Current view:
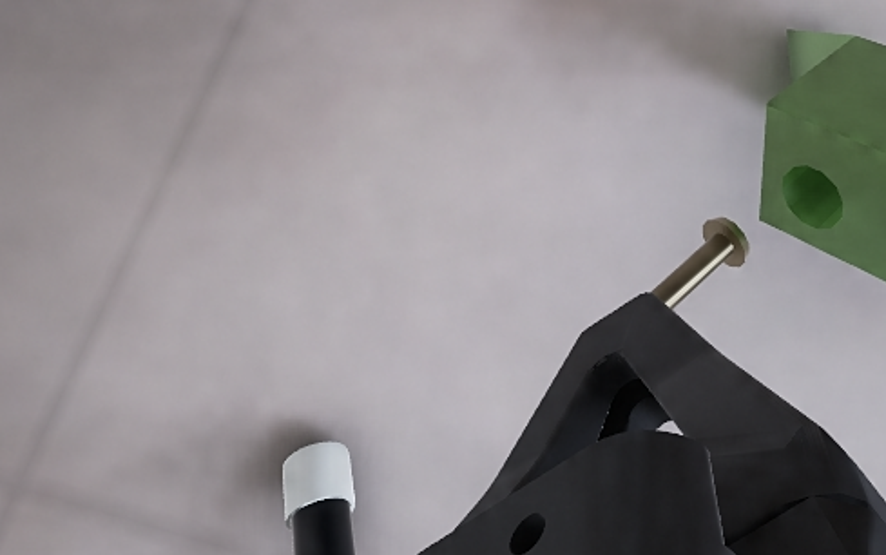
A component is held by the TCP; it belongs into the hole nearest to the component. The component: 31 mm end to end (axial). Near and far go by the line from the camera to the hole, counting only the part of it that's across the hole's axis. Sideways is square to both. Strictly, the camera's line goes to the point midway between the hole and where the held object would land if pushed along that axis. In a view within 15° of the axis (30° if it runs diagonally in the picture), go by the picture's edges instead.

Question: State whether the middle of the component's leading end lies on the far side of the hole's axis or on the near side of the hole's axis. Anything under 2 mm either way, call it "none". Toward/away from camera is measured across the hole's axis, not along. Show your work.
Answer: Leading end at (733, 234), hole at (811, 197)
Gap along the axis ≈ 12.8 mm
Pushed straight in, it lands at (770, 201)
Its miss has a component of 32.8 px to the far side
Scale that way ≈ 3.65 px/mm
Offset = 32.8 / 3.65 = 9.0 mm
So: Far side
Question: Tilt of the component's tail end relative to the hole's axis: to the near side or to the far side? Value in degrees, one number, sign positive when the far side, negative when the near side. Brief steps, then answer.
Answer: Leading end at (733, 234)
10 mm back along its center line: (698, 266)
If it were straight, that would be at (701, 262)
The difference has a component of 4.9 px to the far side
At about 3.49 px/mm, that's 4.9 / 3.49 = 1.4 mm
Its tail end leans asin(1.4 / 10) = 8° that way, so its leading end points to the near side
So: +8
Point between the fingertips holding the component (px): (631, 330)
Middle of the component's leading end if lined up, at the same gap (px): (775, 232)
